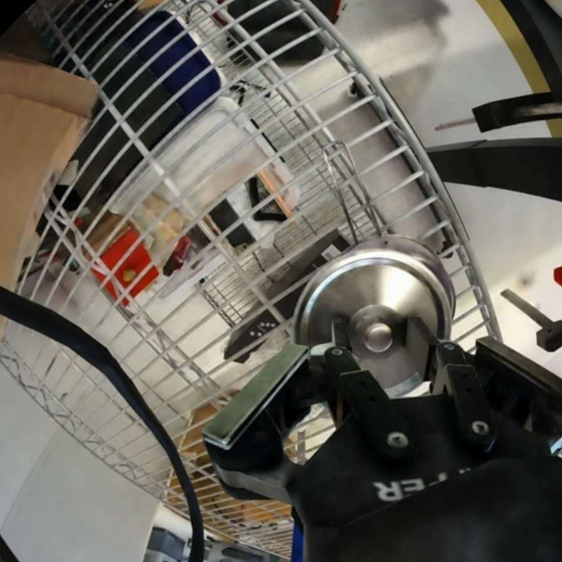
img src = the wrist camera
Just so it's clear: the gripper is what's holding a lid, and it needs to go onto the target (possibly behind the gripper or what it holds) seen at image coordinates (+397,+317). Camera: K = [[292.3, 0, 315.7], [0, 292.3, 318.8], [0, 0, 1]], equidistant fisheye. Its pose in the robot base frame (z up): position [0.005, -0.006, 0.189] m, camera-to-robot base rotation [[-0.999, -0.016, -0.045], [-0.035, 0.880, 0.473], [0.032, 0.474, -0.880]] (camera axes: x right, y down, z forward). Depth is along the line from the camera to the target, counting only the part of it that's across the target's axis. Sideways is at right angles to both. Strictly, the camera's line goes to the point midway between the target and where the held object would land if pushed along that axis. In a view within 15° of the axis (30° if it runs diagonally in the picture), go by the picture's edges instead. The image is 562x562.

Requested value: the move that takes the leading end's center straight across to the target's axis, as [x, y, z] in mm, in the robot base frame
[-17.9, -3.2, 0.0]
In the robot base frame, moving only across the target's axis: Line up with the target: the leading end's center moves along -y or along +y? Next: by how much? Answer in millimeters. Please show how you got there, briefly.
Move right ≈ 17.0 mm, along [-0.85, -0.52, 0.00]
Move farther from the camera ≈ 6.6 mm, along [-0.52, 0.85, 0.00]
y: 17.0 × -0.52 + 6.6 × 0.85 = -3.2 mm
Final answer: -y, 3.2 mm
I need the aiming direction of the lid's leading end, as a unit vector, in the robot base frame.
[-0.05, 0.22, -0.97]
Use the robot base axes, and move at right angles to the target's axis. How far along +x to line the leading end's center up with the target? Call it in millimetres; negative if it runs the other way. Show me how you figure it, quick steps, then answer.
Move right ≈ 17.0 mm, along [-0.85, -0.52, 0.00]
Move farther from the camera ≈ 6.6 mm, along [-0.52, 0.85, 0.00]
x: 17.0 × -0.85 + 6.6 × -0.52 = -17.9 mm
Final answer: -17.9
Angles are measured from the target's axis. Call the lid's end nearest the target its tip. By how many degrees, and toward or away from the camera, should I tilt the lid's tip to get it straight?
12 degrees, toward the camera.
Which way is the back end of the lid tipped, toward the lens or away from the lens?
Toward the lens
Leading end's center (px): [374, 331]
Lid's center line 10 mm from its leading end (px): [377, 337]
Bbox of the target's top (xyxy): [333, 254, 455, 368]
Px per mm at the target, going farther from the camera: 1.3
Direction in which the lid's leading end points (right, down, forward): [0.01, -0.27, 0.96]
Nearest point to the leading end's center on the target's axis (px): [403, 327]
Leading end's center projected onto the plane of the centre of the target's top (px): [370, 321]
